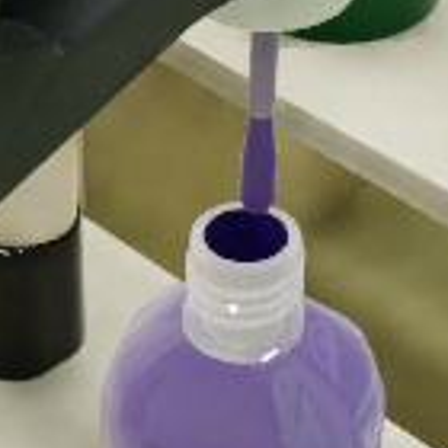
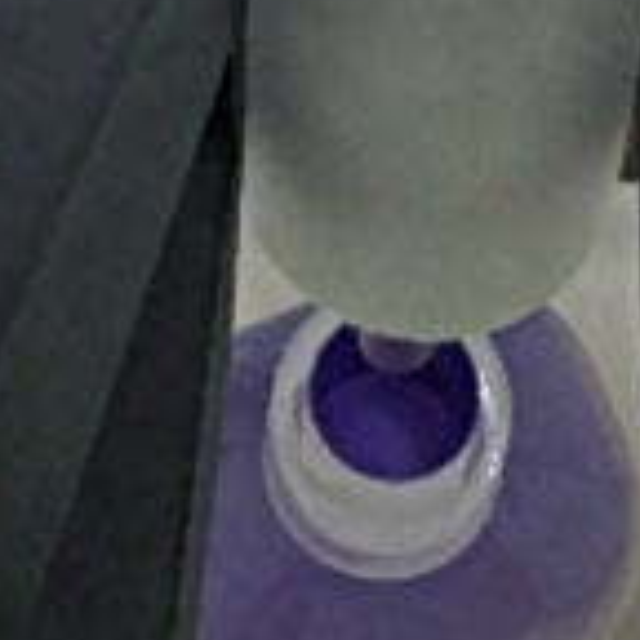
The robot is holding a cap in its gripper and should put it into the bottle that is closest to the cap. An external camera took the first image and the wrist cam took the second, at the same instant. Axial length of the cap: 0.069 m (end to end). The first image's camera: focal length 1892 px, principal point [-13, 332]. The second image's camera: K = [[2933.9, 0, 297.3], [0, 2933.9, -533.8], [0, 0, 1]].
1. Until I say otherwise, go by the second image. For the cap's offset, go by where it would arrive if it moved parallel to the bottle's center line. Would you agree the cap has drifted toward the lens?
No

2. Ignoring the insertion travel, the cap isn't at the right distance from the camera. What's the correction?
Bring it closer to the camera.
